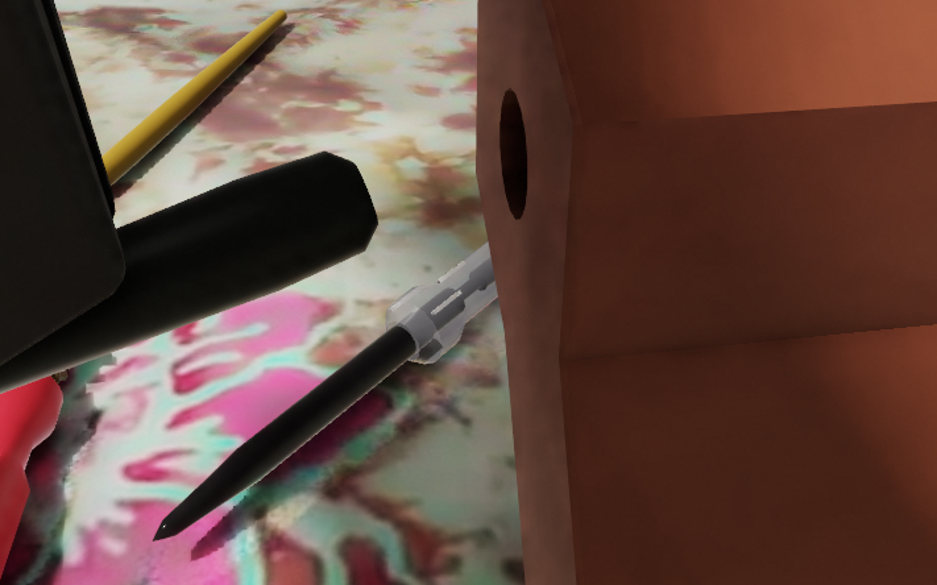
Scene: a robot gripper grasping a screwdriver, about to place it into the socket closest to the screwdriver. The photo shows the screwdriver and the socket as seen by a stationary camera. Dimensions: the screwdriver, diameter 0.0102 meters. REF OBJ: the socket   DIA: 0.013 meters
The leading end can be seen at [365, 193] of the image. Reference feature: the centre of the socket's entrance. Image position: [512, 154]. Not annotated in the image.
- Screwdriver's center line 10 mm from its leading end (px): [257, 235]
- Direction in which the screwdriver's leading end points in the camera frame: [0.91, -0.37, 0.19]
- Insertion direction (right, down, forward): [0.99, -0.08, 0.15]
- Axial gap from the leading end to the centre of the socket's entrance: 15 mm
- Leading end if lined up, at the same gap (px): [358, 164]
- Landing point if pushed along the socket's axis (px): [534, 181]

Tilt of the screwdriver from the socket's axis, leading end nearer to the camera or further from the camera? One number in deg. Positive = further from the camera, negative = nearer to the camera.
4

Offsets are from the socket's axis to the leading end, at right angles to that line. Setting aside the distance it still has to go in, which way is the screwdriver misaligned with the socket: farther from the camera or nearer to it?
Nearer

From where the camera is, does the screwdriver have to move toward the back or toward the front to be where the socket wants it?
back
